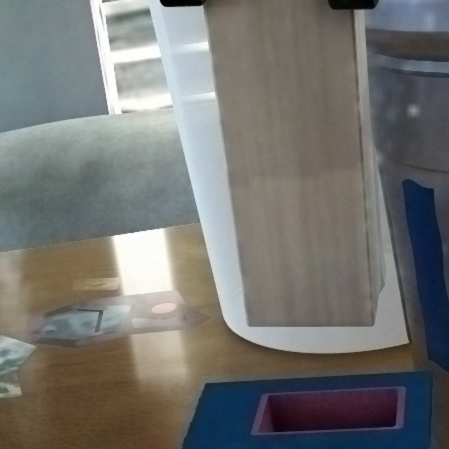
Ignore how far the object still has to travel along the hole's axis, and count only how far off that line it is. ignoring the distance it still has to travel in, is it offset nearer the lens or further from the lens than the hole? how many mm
further from the lens, 7.9 mm
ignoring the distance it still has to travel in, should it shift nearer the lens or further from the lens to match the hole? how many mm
nearer the lens, 7.9 mm
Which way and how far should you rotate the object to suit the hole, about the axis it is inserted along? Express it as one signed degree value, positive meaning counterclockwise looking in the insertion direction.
+3°
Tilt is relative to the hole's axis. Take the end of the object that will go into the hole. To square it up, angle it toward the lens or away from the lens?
Toward the lens
